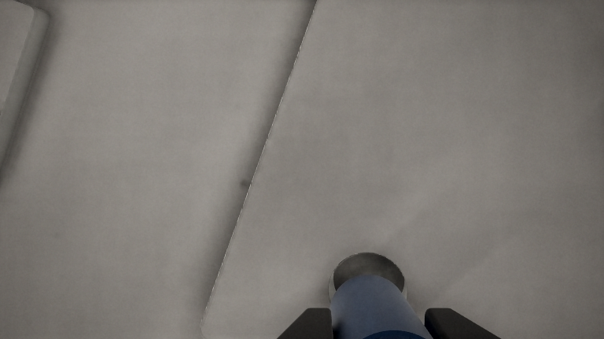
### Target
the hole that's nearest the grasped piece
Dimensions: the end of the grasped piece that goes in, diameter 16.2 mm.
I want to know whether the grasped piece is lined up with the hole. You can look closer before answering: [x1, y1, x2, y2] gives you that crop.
[320, 199, 460, 339]
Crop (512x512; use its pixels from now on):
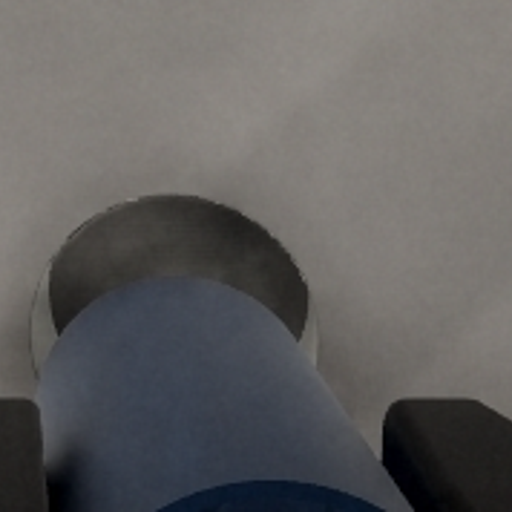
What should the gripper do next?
Swing the grasped piece's back end 5 degrees left and 3 degrees down in the image, pivoting on its leading end. Move the grasped piece 0.0034 m up in the image. Then push it straight in.
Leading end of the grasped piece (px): (176,416)
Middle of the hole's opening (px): (173,337)
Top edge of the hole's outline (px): (173,194)
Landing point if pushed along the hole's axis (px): (178,395)
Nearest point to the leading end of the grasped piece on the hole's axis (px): (171,356)
